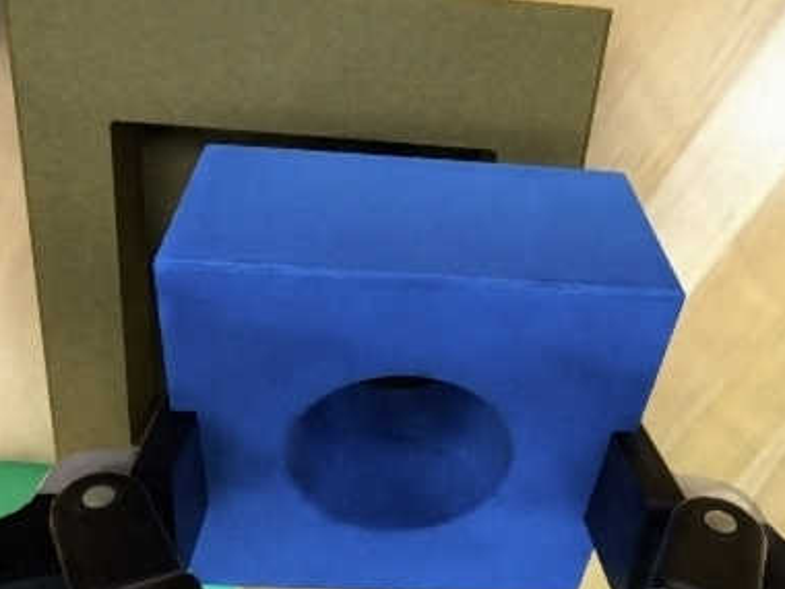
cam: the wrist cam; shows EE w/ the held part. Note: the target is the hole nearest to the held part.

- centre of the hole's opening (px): (300, 309)
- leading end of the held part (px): (402, 322)
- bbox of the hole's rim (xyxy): [108, 119, 498, 462]
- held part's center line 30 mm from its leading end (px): (404, 429)
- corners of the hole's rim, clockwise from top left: (108, 119), (498, 150), (455, 462), (130, 446)
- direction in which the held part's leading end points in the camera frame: [-0.02, -0.60, 0.80]
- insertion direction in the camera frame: [-0.04, -0.42, 0.91]
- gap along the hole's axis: 9.5 mm
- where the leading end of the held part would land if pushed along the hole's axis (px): (400, 302)
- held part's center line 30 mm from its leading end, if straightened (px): (408, 401)
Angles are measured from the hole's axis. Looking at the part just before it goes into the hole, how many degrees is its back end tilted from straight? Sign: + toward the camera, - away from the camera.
-12°
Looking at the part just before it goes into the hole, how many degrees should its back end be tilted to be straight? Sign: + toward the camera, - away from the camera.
+12°
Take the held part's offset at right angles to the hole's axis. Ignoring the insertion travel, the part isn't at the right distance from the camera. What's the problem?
It's too close to the camera.
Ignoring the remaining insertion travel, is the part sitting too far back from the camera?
No.
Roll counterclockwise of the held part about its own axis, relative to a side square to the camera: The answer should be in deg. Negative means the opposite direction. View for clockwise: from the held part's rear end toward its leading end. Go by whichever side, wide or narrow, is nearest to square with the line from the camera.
-6
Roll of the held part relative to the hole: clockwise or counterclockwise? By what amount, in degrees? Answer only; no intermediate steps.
counterclockwise, 1°
